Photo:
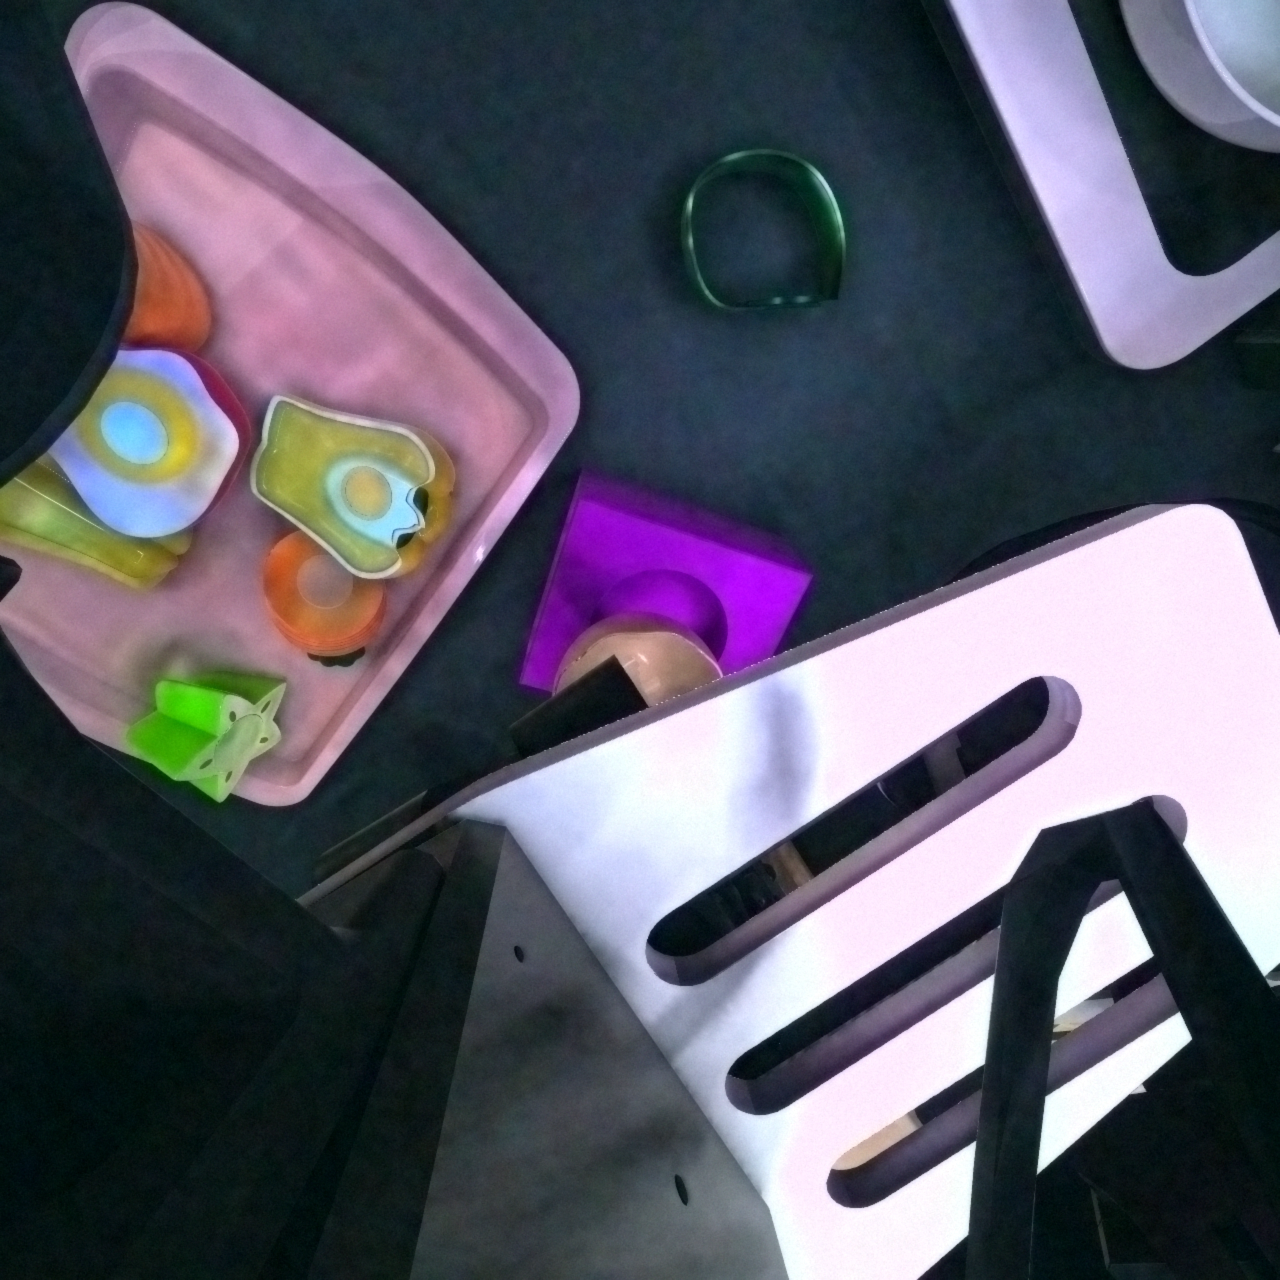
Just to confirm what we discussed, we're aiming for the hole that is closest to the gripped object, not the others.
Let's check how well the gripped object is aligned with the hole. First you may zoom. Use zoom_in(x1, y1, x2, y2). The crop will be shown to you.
zoom_in(520, 480, 820, 780)
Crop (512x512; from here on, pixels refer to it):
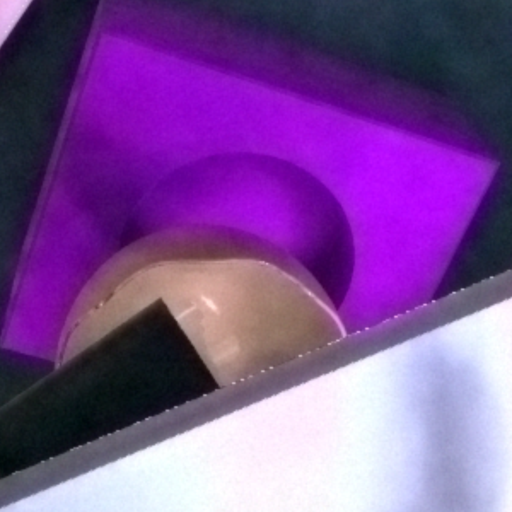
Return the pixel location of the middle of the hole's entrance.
(236, 264)
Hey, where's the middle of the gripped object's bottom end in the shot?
(192, 295)
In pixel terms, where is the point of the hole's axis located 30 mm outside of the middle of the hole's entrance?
(250, 346)
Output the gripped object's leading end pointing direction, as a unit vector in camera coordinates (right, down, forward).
[-0.08, -0.47, 0.88]
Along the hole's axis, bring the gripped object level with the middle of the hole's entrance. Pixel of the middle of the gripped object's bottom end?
(188, 253)
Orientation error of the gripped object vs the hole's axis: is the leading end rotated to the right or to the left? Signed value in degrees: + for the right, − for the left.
-2
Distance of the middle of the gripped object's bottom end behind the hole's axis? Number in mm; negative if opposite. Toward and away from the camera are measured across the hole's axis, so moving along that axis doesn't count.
-3.5
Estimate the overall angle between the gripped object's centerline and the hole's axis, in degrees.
2°
